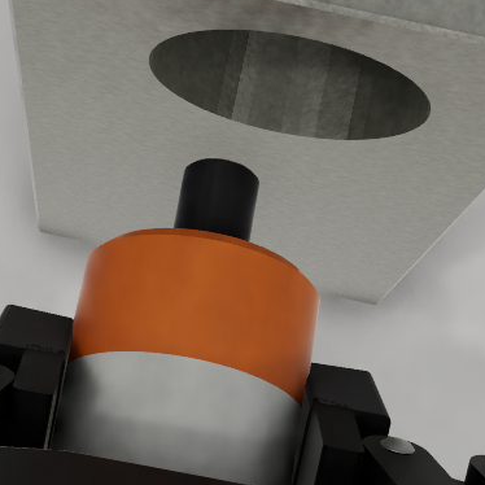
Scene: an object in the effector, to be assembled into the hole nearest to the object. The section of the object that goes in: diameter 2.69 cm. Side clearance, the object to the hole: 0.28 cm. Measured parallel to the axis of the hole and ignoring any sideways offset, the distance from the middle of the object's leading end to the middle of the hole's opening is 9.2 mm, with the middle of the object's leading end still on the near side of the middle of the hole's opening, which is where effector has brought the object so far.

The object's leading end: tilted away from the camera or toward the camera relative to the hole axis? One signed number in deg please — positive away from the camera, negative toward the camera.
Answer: 10
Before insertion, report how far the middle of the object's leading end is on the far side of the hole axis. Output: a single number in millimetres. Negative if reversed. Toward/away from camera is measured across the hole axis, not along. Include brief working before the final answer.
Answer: Leading end at (222, 173), hole at (287, 88)
Gap along the axis ≈ 9.2 mm
Pushed straight in, it lands at (237, 101)
Its miss has a component of 22.8 px away from the camera
Scale that way ≈ 2.86 px/mm
Offset = 22.8 / 2.86 = 8.0 mm
So: 8.0
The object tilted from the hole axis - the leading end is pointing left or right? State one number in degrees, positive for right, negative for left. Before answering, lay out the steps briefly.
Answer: Leading end at (222, 173)
30 mm back along its center line: (178, 414)
If it were straight, that would be at (169, 422)
The difference has a component of 7.7 px right
At about 8.97 px/mm, that's 7.7 / 8.97 = 0.9 mm
Its rear end leans asin(0.9 / 30) = 2° that way, so its leading end points left
So: -2
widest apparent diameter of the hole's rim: 286 px
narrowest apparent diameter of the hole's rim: 98 px
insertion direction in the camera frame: [0.21, -0.95, 0.24]
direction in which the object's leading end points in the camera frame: [0.18, -0.89, 0.41]
